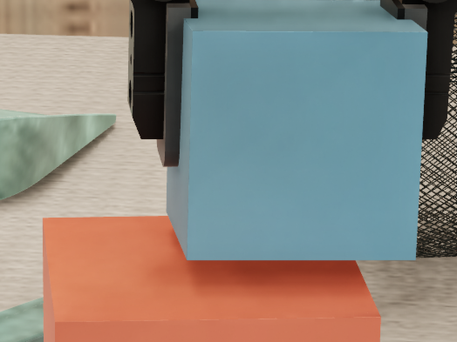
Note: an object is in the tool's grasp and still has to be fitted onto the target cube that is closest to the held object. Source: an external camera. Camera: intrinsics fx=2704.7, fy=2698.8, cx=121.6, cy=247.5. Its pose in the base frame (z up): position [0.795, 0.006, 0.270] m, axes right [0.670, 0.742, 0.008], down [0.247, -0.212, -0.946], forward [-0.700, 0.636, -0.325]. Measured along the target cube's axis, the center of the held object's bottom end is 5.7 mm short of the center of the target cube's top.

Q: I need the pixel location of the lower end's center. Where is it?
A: (286, 235)
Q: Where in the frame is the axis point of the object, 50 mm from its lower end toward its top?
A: (293, 14)
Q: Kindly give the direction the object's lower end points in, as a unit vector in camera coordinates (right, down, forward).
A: [-0.02, 0.97, 0.22]
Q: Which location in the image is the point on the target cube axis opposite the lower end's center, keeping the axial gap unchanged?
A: (203, 239)
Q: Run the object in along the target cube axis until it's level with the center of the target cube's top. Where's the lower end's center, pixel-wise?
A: (285, 259)
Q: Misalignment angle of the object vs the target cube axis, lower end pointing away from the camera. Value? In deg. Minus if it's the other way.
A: -6
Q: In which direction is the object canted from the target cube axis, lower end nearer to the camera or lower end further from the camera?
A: Nearer
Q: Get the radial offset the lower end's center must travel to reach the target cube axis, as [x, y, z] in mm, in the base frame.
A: [-10.1, -16.1, 0.0]
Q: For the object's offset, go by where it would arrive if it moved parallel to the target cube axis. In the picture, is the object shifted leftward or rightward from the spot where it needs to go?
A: It's shifted rightward.
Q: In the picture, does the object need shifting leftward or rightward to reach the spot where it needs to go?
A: It needs shifting leftward.
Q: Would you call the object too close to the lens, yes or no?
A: No
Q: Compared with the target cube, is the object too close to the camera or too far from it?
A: Too far
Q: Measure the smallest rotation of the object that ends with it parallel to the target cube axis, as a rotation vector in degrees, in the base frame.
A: [5, 4, 0]
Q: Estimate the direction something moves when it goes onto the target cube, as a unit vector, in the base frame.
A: [0.00, 0.00, -1.00]
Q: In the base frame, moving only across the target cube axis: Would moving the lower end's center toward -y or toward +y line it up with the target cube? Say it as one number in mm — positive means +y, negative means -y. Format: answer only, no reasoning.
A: -16.1
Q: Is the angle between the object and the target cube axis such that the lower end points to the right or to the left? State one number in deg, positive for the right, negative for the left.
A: 0
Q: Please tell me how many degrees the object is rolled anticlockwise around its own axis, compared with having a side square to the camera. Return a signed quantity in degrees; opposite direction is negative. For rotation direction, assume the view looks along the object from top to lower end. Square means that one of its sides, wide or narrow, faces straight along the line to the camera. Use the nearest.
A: 8
